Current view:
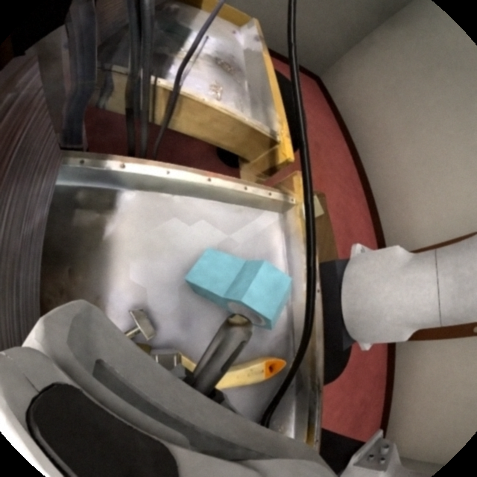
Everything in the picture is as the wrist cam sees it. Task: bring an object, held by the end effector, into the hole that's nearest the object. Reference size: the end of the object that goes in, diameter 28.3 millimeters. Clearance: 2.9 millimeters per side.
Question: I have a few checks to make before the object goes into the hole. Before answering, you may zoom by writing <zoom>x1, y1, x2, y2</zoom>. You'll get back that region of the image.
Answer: <zoom>170, 290, 300, 420</zoom>
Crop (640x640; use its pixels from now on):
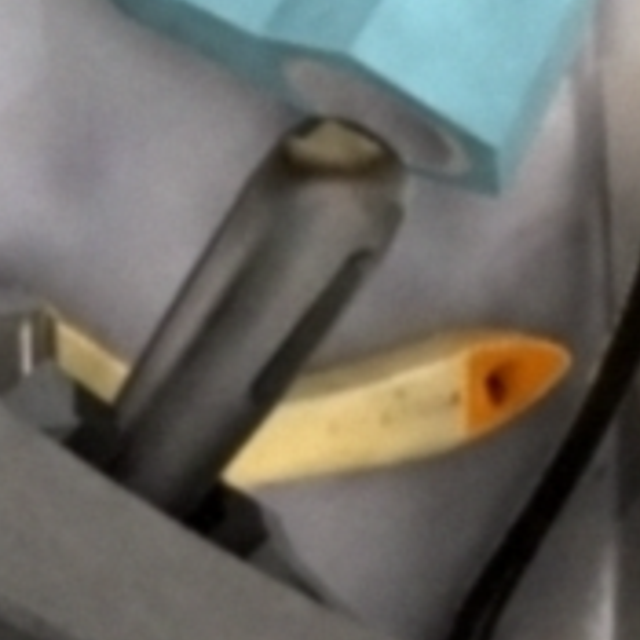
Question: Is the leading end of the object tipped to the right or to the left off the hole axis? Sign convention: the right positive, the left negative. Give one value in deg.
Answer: 1
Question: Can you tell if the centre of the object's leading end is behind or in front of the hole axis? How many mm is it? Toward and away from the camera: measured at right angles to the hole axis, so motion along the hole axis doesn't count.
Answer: Unclear from this view: somewhere between 8.0 mm in front and 4.0 mm behind. I'd look again from closer, or from another side.
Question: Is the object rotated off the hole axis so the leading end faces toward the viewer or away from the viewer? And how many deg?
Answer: Toward, 1°
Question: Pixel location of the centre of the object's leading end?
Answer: (369, 132)
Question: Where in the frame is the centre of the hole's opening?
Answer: (374, 119)
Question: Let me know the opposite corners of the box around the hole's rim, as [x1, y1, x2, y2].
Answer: [296, 68, 455, 166]
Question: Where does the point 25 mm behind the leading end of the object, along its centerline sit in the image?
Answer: (296, 247)
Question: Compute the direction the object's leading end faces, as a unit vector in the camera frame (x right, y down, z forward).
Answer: [0.51, -0.69, 0.50]
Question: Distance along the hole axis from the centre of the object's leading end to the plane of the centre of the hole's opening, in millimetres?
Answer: 3.9 mm
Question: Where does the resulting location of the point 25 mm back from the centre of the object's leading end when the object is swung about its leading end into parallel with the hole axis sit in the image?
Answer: (298, 248)
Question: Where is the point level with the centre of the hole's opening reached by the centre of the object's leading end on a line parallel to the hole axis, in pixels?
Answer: (379, 114)
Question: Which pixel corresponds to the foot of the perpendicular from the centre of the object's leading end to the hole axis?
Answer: (363, 136)
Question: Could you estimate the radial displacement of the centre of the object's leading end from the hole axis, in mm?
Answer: 5.0 mm
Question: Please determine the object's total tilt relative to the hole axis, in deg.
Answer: 1°
